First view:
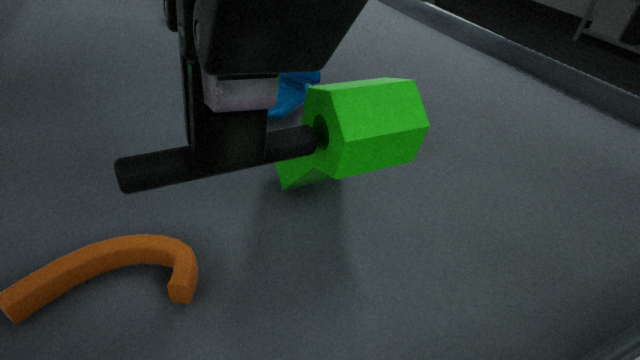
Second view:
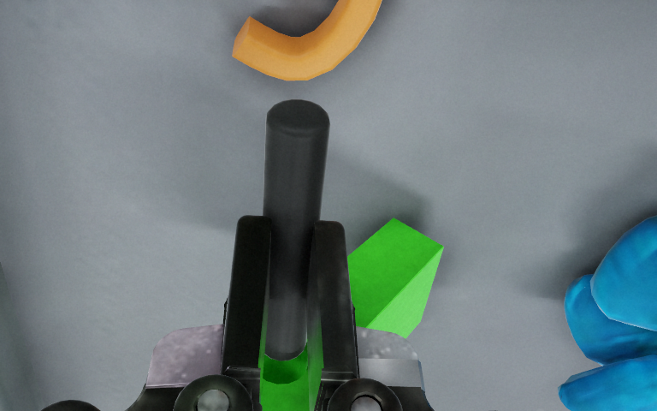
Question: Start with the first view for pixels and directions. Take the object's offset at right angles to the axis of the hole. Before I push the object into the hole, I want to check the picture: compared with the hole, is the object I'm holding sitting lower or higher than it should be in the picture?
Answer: lower
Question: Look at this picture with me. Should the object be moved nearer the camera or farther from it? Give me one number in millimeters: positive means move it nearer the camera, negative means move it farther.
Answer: +1.4 mm
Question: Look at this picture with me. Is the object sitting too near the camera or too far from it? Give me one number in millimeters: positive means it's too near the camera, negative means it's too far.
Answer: -1.4 mm
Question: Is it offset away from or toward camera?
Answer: Away
